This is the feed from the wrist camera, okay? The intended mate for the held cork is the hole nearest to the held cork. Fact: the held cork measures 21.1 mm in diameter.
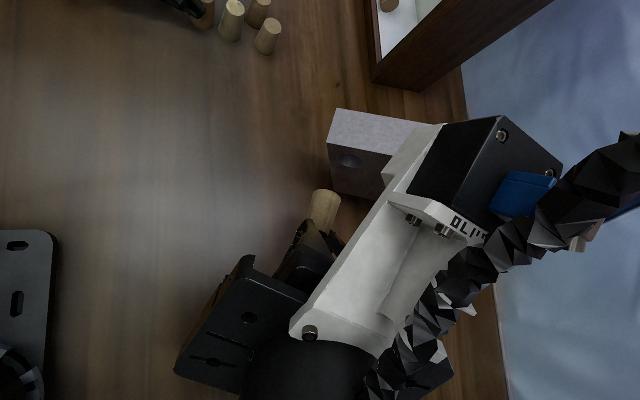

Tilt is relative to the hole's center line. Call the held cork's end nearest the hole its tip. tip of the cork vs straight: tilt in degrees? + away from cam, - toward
+12°
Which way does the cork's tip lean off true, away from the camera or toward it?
Away
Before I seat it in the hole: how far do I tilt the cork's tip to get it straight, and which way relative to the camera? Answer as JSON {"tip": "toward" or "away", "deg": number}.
{"tip": "toward", "deg": 12}
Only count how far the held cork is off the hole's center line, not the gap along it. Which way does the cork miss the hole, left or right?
left
